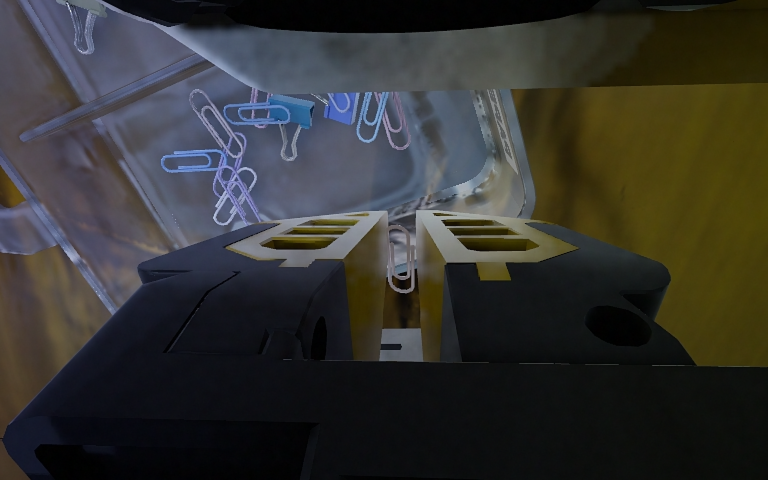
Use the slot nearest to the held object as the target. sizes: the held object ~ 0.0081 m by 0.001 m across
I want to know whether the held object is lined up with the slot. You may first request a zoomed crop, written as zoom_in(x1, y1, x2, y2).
zoom_in(330, 200, 520, 390)
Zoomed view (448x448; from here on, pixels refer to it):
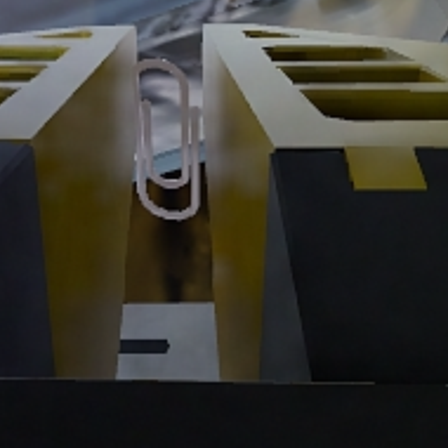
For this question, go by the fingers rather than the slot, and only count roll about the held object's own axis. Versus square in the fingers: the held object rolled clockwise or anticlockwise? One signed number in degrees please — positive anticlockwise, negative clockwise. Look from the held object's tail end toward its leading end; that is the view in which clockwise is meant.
-14
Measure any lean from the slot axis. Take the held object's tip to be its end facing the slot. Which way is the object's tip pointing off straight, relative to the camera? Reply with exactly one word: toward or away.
away
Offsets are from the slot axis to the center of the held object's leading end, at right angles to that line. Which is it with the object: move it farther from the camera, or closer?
Move it closer to the camera, 7 mm.
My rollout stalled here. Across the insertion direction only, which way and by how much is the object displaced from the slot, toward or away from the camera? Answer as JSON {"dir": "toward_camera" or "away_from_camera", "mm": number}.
{"dir": "away_from_camera", "mm": 7}
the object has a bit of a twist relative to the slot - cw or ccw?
cw
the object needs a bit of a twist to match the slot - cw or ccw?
ccw
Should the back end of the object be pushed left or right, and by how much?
Left, 4°
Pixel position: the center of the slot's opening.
(135, 346)
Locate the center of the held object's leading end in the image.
(168, 217)
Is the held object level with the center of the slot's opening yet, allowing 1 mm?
no
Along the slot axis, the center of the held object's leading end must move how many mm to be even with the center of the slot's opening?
17 mm
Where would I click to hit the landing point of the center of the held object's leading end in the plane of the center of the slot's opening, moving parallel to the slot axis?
(180, 291)
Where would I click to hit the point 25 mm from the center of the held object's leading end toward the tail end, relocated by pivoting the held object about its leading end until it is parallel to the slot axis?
(147, 80)
